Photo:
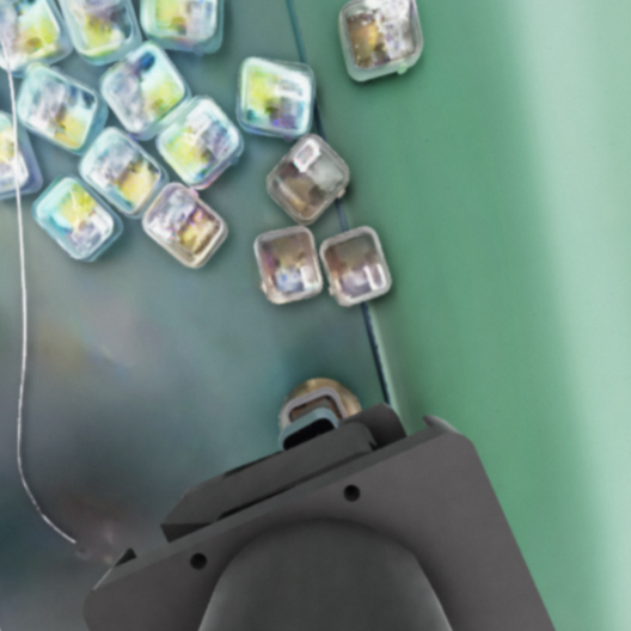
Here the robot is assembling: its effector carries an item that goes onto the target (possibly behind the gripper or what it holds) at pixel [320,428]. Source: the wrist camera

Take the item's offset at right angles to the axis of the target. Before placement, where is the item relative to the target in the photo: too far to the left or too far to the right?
It's too far to the left.

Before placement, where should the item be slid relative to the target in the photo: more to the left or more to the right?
It should be slid more to the right.

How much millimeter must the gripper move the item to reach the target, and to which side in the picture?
1.4 mm to the right

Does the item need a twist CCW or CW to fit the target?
It needs a 6° twist CW.

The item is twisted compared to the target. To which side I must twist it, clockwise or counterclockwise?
Clockwise

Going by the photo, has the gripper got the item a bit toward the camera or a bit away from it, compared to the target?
A bit away from the camera, 6.7 mm.
